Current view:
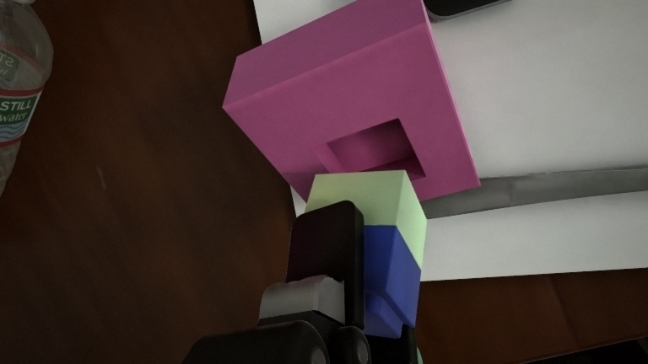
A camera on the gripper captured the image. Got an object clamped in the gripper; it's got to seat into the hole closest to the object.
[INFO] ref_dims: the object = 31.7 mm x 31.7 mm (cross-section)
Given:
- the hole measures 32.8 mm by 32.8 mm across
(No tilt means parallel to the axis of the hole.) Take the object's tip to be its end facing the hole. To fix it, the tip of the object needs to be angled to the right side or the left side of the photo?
It needs to be angled to the left side.
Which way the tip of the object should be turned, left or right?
It should be turned to the left.
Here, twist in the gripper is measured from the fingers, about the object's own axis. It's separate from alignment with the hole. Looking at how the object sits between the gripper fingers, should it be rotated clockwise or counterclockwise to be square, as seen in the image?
Counterclockwise
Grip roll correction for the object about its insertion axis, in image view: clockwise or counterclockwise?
counterclockwise
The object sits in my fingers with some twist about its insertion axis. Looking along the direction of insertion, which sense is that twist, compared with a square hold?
Clockwise
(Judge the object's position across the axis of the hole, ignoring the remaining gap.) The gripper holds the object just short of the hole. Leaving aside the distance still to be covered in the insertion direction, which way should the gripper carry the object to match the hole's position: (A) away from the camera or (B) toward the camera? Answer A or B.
B
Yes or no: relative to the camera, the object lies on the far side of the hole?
Yes
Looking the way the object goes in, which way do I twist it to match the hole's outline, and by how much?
Counterclockwise, 4°
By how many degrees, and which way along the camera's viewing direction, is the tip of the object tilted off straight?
7° toward the camera
